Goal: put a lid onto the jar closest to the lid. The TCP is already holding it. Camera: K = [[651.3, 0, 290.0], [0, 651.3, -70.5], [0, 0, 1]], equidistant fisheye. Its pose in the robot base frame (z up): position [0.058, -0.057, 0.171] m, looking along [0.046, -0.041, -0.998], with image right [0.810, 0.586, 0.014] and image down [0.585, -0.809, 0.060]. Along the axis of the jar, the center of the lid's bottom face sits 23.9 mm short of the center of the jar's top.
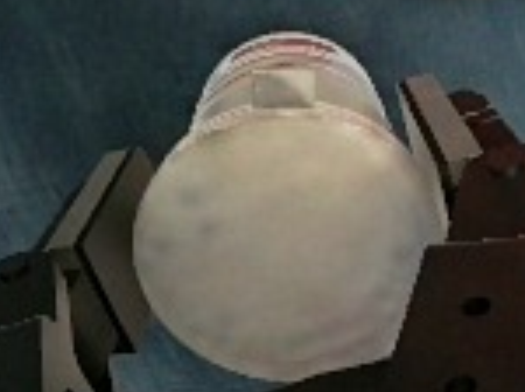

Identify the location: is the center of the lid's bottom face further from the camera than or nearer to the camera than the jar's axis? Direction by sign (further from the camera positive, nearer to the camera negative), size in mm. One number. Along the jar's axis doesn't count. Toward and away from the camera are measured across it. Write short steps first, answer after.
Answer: Leading end at (290, 237), jar at (291, 184)
Gap along the axis ≈ 23.9 mm
Pushed straight on, it lands at (289, 180)
Its miss has a component of 3.7 px nearer to the camera
Scale that way ≈ 4.19 px/mm
Offset = 3.7 / 4.19 = 0.9 mm
So: -0.9
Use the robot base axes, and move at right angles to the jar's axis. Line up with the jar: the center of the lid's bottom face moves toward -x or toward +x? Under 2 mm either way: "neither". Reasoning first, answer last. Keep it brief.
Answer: Move to the right ≈ 0.5 mm, along [0.79, 0.61, 0.00]
Move further from the camera ≈ 0.9 mm, along [0.61, -0.79, 0.00]
x: 0.5 × 0.79 + 0.9 × 0.61 = 0.9 mm
So: neither
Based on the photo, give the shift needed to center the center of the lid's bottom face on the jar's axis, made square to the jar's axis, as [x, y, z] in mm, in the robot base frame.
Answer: [0.9, -0.4, 0.0]
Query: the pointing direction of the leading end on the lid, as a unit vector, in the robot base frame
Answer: [0.08, -0.02, -1.00]
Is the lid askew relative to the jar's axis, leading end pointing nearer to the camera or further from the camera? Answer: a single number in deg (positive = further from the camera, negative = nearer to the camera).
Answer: 4
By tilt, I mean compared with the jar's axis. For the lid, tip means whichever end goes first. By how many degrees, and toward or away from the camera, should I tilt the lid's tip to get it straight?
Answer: 4 degrees, toward the camera.
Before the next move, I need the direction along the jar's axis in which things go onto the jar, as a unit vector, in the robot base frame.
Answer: [0.00, 0.00, -1.00]
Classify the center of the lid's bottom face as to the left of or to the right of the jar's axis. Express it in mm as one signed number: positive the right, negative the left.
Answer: -0.5
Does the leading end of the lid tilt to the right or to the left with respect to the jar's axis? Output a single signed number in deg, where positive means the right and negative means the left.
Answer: 3
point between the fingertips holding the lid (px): (279, 169)
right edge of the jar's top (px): (406, 178)
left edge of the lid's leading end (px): (146, 233)
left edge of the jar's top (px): (177, 185)
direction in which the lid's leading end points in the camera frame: [0.04, 0.00, 1.00]
